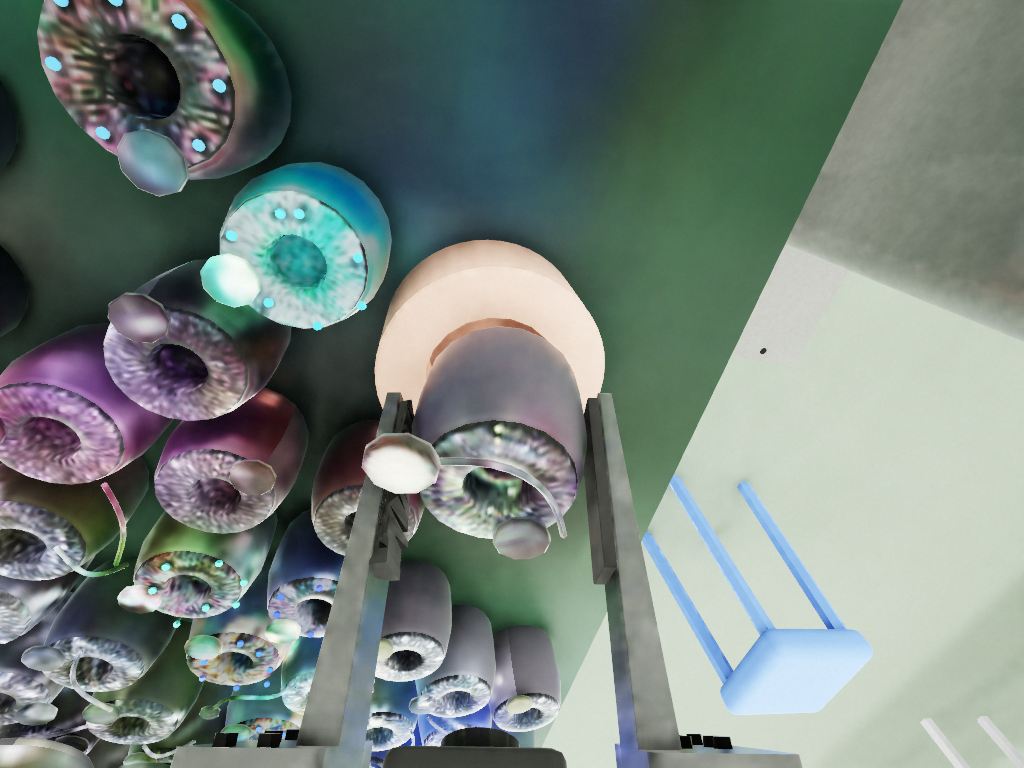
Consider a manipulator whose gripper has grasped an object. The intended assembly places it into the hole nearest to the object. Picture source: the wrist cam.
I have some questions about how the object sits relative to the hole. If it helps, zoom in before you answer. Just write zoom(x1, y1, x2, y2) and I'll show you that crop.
zoom(320, 210, 750, 640)
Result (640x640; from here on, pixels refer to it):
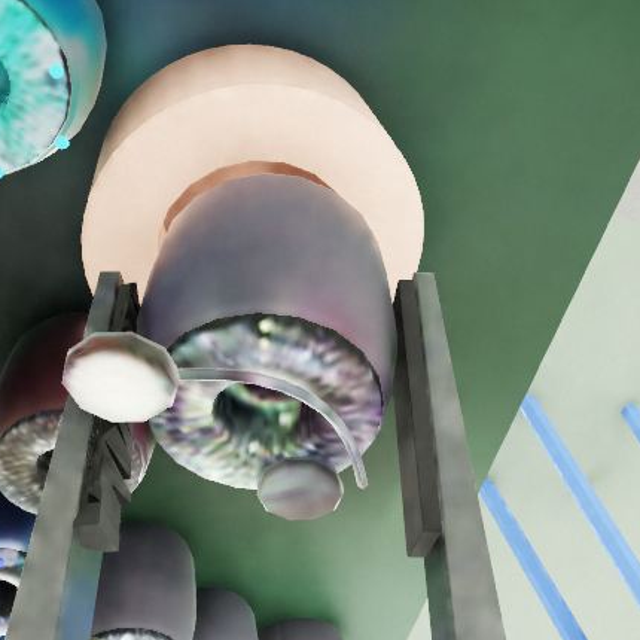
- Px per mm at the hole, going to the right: 3.8
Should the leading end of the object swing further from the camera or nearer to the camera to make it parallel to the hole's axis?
Further
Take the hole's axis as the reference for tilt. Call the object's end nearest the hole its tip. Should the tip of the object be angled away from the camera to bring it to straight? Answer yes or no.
yes
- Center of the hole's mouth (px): x=257, y=253
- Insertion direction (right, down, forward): [-0.13, -0.50, 0.85]
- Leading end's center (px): x=270, y=263
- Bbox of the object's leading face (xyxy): [166, 170, 375, 342]
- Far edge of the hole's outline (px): x=273, y=332
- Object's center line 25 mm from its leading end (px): x=267, y=335
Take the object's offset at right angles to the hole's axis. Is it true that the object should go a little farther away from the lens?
Yes
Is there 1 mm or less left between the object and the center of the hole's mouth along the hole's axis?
No
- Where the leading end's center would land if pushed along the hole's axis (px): x=261, y=221
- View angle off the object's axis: 35°
